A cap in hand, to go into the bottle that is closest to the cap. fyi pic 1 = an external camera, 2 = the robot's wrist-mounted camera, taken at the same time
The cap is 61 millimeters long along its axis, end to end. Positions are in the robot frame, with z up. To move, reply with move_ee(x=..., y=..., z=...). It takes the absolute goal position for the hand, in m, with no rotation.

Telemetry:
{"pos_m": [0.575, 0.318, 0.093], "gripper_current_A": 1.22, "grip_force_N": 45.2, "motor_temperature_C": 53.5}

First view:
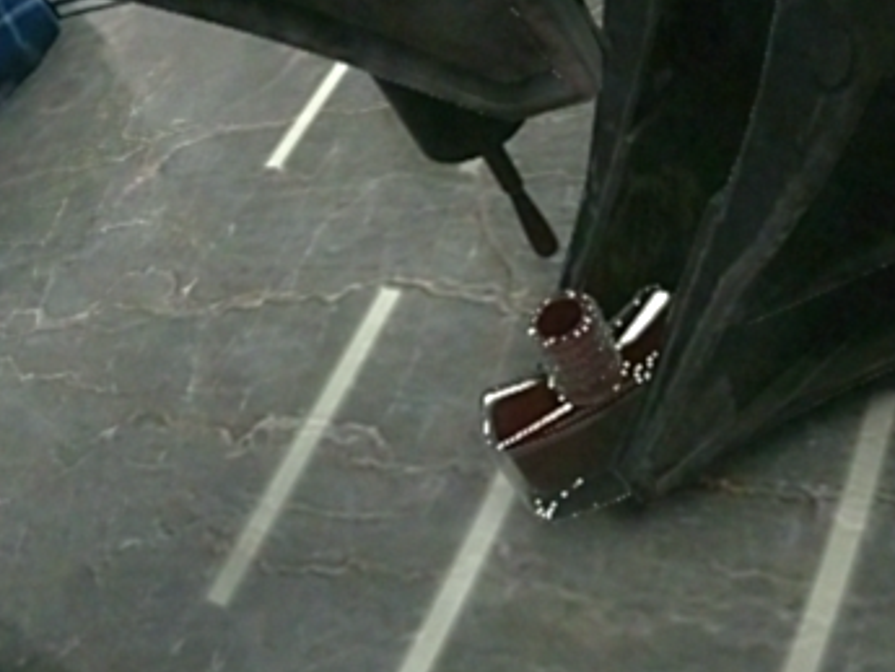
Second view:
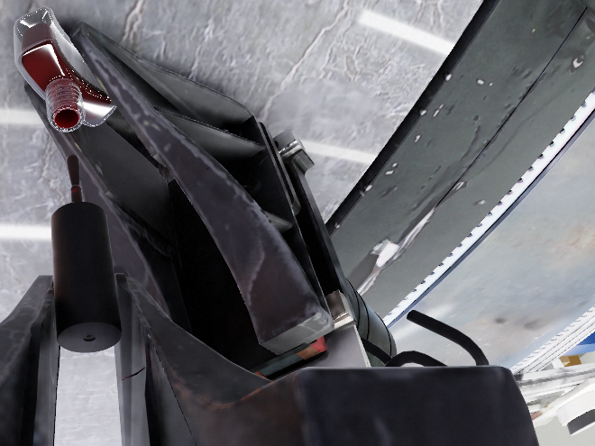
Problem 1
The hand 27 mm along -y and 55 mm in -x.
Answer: move_ee(x=0.520, y=0.291, z=0.093)

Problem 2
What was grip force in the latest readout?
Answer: 45.2 N

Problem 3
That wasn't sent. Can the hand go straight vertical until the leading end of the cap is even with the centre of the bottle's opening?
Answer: move_ee(x=0.575, y=0.318, z=0.079)
